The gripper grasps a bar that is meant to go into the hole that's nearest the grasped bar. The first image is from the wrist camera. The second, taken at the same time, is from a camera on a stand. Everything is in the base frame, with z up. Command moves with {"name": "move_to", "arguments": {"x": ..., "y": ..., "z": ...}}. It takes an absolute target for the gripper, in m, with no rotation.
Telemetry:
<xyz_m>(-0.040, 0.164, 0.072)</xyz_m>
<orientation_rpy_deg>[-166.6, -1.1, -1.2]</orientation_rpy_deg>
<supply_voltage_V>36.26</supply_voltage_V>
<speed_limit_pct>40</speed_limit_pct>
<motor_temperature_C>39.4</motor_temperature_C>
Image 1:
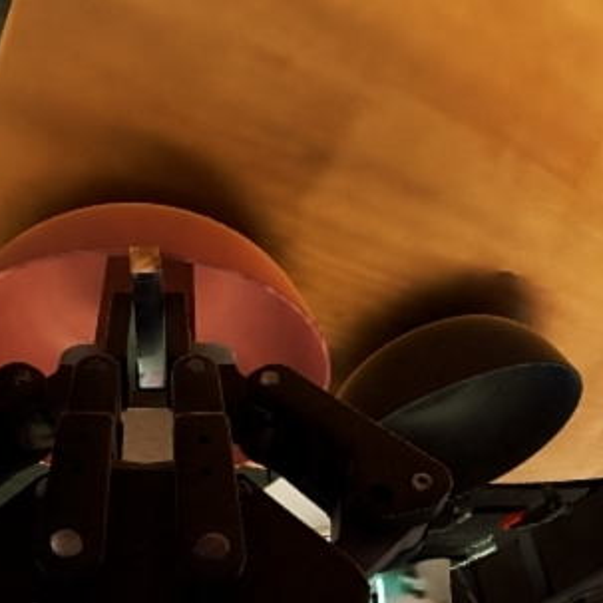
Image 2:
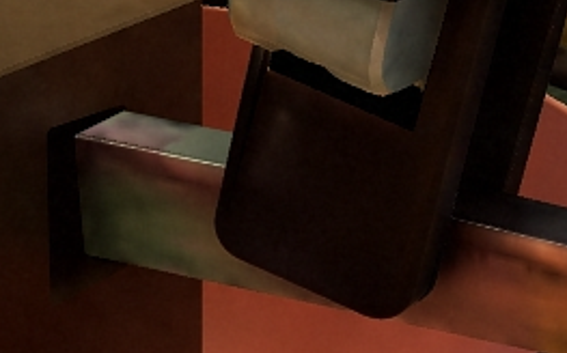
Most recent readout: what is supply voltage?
36.26 V
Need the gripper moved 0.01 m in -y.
{"name": "move_to", "arguments": {"x": -0.040, "y": 0.154, "z": 0.072}}
